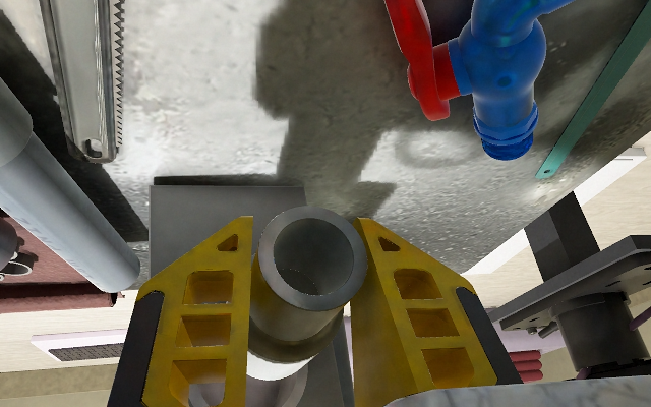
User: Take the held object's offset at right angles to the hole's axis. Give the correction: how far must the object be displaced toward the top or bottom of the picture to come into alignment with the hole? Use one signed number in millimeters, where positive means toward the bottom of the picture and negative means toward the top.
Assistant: +15 mm

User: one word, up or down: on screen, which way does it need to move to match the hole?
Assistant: down

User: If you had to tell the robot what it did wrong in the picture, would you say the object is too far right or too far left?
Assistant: I'd say it's too far right.

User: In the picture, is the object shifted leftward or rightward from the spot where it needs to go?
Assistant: It's shifted rightward.

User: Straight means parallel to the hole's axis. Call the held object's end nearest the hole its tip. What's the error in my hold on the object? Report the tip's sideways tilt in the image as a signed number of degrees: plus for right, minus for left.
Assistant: 3°

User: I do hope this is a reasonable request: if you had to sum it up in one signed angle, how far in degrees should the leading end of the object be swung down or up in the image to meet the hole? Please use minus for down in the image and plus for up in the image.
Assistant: -2°

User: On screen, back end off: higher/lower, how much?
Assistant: Lower, 2°
